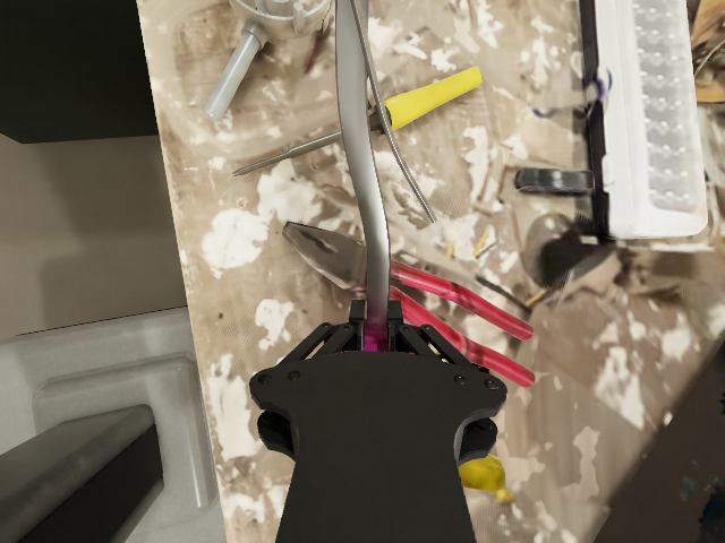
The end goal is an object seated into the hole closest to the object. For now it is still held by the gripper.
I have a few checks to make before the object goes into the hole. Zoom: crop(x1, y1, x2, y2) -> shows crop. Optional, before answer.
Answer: crop(310, 240, 450, 380)
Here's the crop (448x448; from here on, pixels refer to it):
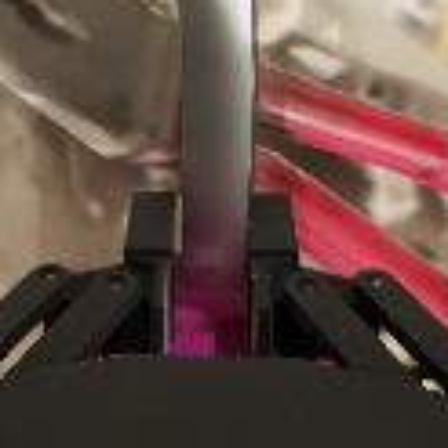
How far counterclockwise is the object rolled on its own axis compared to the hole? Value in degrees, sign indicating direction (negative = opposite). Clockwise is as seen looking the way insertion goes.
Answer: -14
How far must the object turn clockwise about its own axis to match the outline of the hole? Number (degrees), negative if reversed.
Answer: -14
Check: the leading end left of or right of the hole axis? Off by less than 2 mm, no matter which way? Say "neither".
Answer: neither
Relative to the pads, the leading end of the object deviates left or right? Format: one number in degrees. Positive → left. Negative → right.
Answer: -4
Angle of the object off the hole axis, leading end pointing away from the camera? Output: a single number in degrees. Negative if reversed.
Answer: 7
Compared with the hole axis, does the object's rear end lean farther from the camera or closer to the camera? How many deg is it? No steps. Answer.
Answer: 7° closer
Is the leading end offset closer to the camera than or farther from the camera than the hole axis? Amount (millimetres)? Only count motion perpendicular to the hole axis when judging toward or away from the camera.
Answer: 3.9 mm farther
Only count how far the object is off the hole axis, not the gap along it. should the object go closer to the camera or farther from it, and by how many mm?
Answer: closer to the camera, 3.9 mm
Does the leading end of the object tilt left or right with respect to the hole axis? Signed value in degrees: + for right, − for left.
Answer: 3
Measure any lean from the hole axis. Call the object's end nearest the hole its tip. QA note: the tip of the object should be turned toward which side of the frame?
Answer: Left
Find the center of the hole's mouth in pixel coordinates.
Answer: (213, 325)
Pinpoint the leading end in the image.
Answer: (213, 286)
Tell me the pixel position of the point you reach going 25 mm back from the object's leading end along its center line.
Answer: (205, 165)
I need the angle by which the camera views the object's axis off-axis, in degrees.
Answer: 52
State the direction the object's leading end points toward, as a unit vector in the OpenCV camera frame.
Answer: [0.07, 0.89, 0.44]
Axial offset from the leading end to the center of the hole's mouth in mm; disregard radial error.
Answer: 5.5 mm
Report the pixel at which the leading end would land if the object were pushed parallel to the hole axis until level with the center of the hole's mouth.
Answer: (212, 313)
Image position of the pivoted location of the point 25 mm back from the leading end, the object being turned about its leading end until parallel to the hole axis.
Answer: (214, 156)
